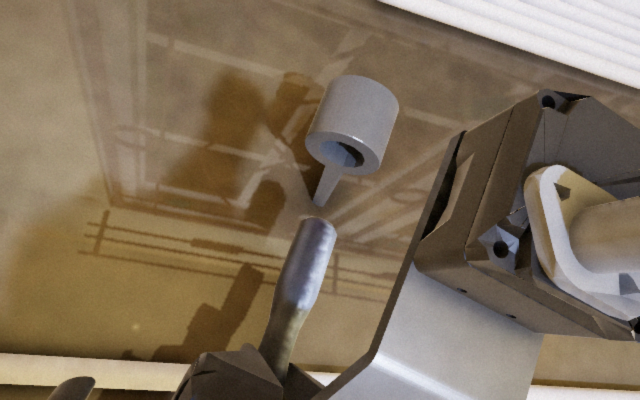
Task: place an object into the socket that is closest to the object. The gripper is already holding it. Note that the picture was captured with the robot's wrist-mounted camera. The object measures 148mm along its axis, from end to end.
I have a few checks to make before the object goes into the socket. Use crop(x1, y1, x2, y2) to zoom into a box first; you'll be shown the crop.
crop(180, 70, 510, 400)
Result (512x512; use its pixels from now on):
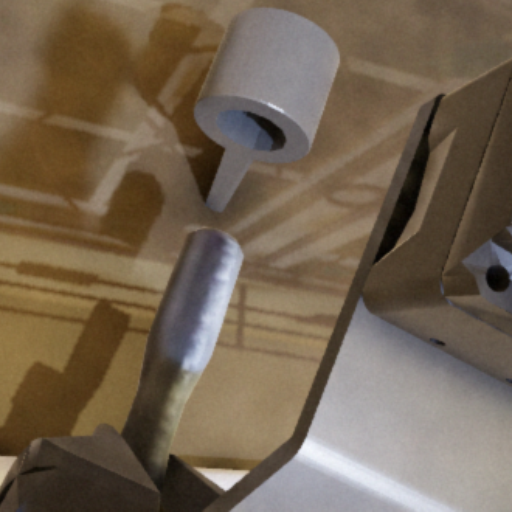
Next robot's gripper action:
Tilt the object's tail end 12° to the far side, pivoting on its leading end. Shift the object 2 mm left and 3 mm to the near side. Then push it straight in.
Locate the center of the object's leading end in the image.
[215, 241]
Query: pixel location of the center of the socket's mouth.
[250, 131]
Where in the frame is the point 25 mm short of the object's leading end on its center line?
[188, 321]
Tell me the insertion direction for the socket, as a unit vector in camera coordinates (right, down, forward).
[0.33, -0.87, 0.37]
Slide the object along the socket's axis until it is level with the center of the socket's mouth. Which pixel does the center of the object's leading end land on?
[254, 137]
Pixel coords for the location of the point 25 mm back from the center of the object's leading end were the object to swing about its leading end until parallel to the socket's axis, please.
[183, 327]
